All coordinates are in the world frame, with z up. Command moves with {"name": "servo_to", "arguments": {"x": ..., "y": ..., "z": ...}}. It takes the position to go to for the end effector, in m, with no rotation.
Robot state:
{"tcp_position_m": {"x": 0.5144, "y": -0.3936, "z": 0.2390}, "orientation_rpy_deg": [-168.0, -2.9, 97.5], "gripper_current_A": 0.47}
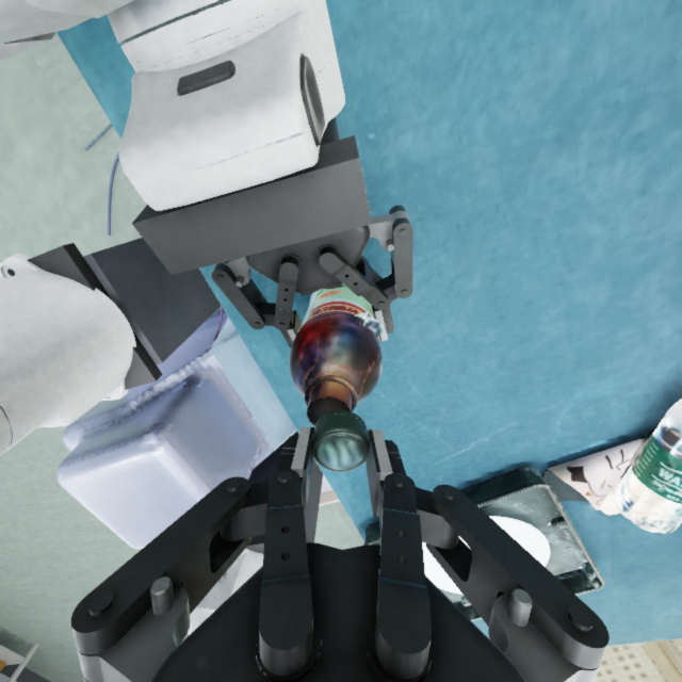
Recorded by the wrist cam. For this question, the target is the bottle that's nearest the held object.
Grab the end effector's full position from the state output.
{"x": 0.5144, "y": -0.3936, "z": 0.2390}
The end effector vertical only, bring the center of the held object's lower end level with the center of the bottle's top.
{"name": "servo_to", "arguments": {"x": 0.5144, "y": -0.3936, "z": 0.2279}}
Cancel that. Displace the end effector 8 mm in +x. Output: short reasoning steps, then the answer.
Now at {"x": 0.5144, "y": -0.3936, "z": 0.2390}
Move by {"x": 0.0080, "y": 0.0000, "z": 0.0000}
x: 0.5144 + 0.0080 = 0.5224
y: -0.3936 + 0.0000 = -0.3936
z: 0.2390 + 0.0000 = 0.2390
=> {"name": "servo_to", "arguments": {"x": 0.5224, "y": -0.3936, "z": 0.2390}}
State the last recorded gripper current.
0.47 A
